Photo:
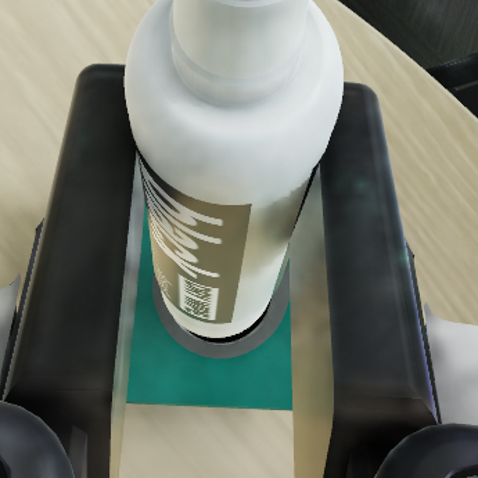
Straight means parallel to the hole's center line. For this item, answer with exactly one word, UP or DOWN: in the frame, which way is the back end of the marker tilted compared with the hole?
UP
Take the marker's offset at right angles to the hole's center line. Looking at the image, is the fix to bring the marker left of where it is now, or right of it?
The fix is to bring it right.
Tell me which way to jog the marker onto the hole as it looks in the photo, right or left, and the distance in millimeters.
Right, 0.9 millimeters
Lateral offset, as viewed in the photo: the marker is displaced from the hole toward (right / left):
Left
